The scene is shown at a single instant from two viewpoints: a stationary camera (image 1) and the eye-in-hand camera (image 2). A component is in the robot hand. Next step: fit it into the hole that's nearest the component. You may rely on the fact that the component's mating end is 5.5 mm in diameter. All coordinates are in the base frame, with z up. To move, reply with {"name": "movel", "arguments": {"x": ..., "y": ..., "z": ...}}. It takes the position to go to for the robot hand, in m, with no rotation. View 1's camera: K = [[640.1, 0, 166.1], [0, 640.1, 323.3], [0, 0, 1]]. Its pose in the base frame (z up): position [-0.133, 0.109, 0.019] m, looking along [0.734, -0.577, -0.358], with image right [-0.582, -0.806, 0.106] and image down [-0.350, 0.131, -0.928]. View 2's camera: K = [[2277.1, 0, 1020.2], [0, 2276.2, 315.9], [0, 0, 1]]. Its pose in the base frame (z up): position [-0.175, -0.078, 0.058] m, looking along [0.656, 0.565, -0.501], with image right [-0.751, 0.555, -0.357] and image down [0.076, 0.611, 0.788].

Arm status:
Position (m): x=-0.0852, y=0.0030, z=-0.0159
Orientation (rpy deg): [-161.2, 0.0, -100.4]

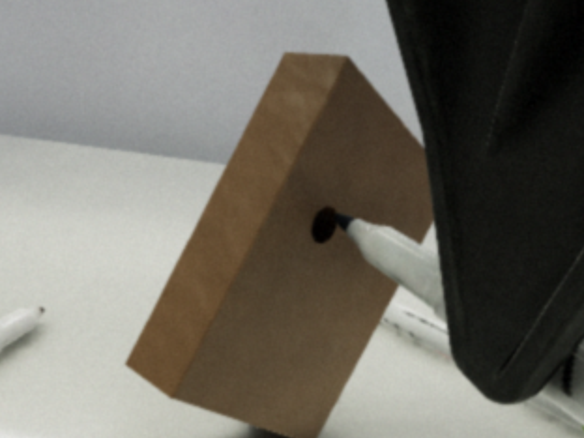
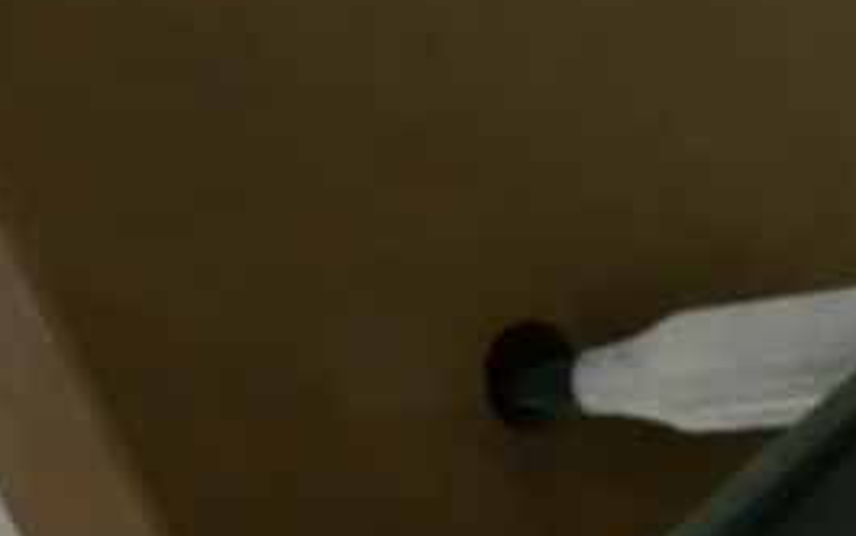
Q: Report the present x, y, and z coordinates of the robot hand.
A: x=-0.0852, y=0.0030, z=-0.0159

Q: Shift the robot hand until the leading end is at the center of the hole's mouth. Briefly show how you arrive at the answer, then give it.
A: Now at x=-0.0852, y=0.0030, z=-0.0159
Move by x=0.0011, y=0.0016, z=-0.0024
x: -0.0852 + 0.0011 = -0.0841
y: 0.0030 + 0.0016 = 0.0046
z: -0.0159 - 0.0024 = -0.0183
Answer: {"name": "movel", "arguments": {"x": -0.0841, "y": 0.0046, "z": -0.0183}}

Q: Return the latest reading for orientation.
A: [-161.2, 0.0, -100.4]
